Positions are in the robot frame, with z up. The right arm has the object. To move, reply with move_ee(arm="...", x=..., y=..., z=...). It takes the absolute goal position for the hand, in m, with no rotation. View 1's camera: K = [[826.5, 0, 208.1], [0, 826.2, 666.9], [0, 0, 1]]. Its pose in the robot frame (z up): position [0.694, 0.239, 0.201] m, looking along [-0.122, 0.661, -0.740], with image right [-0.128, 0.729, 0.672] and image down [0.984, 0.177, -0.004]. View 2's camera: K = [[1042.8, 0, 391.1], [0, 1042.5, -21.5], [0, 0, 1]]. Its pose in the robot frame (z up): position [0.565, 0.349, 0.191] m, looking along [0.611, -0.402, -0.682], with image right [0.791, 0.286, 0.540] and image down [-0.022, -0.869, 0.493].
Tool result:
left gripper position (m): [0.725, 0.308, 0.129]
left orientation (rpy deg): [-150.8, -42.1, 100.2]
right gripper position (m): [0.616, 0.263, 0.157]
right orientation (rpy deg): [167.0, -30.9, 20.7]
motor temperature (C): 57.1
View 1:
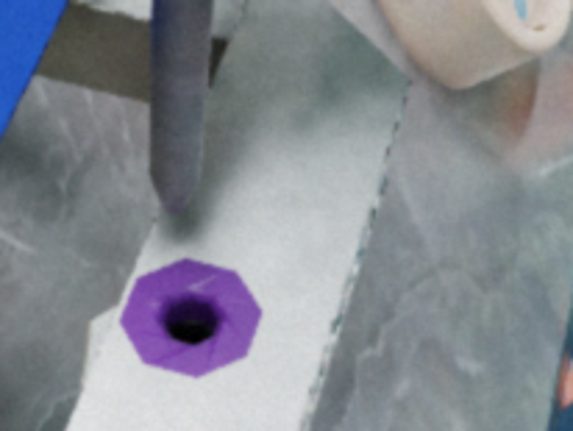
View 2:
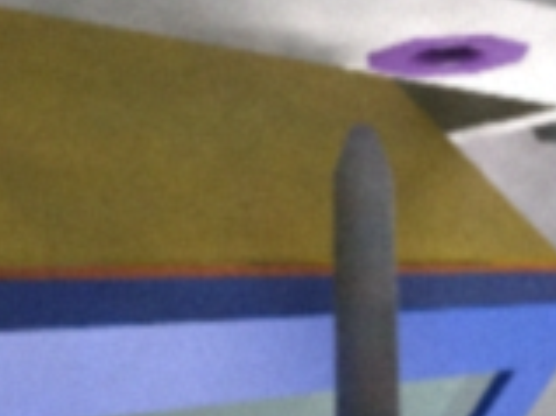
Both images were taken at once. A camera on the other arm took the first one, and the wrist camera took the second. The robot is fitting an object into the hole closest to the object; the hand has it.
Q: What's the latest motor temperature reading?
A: 57.1 C
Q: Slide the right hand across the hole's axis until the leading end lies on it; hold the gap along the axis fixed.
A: move_ee(arm="right", x=0.625, y=0.264, z=0.160)
